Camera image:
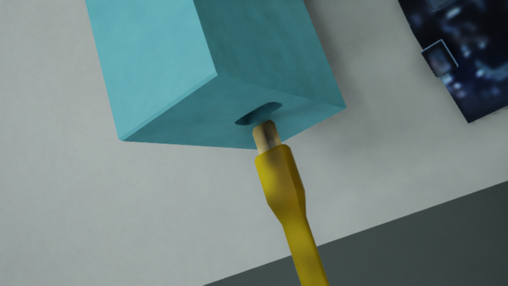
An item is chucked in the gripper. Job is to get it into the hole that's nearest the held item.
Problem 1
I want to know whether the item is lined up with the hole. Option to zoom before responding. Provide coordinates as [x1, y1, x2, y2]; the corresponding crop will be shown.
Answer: [180, 46, 420, 286]
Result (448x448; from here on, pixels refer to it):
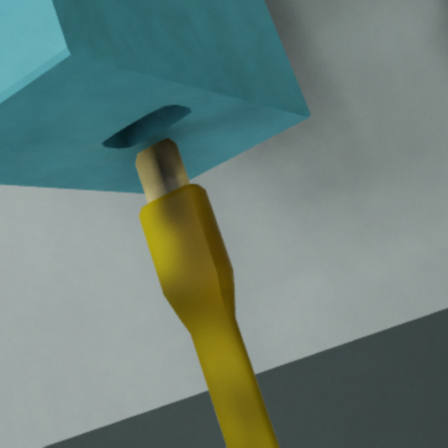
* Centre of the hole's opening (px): (146, 127)
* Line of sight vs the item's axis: 71.7°
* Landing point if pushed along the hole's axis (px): (150, 139)
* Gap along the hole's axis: 1.2 mm
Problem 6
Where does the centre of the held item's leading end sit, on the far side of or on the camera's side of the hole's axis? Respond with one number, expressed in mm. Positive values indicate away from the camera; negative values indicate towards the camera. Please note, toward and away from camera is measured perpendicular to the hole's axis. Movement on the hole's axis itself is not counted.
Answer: 4.8
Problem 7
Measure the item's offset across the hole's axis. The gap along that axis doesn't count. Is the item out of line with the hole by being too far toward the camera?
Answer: No
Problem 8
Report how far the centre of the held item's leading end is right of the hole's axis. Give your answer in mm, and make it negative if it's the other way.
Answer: 0.0
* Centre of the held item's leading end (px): (153, 147)
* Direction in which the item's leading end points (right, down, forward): [-0.29, -0.91, 0.28]
